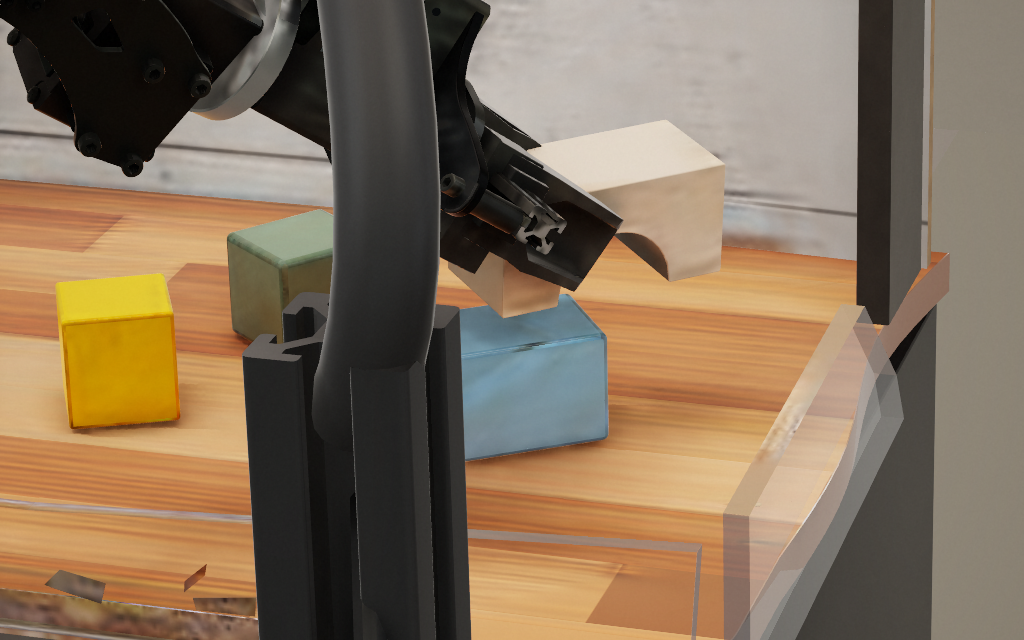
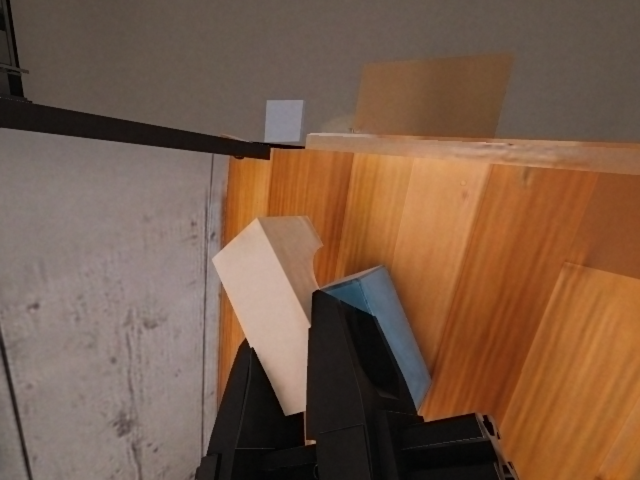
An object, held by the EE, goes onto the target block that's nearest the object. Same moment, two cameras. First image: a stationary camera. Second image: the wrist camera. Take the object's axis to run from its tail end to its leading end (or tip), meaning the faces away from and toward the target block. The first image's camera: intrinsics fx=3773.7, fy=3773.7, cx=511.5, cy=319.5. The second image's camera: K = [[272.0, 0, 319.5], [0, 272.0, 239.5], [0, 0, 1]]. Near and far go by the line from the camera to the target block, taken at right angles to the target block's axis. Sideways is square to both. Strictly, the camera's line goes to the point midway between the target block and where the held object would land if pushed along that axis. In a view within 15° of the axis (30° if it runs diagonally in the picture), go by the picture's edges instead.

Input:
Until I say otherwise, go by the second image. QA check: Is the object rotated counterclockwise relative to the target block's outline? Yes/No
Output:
Yes
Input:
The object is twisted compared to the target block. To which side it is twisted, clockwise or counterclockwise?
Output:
Counterclockwise
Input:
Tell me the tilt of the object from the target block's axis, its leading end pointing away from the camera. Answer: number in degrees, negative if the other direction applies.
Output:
5.2
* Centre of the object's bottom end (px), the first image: (584, 270)
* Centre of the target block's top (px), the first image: (471, 329)
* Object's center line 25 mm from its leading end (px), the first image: (587, 178)
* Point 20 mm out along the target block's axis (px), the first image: (469, 253)
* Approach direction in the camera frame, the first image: [0.03, 0.92, 0.38]
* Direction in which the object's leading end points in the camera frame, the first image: [-0.02, 0.89, 0.45]
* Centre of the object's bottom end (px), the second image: (317, 295)
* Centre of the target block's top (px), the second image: (356, 351)
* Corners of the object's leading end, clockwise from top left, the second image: (265, 249), (307, 215), (383, 353), (326, 373)
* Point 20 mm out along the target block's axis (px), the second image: (330, 375)
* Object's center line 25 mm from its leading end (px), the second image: (277, 314)
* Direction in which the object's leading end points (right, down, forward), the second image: [0.54, -0.09, 0.84]
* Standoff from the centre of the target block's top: 11 mm
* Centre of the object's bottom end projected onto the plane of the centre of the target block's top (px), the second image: (331, 287)
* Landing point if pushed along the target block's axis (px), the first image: (585, 312)
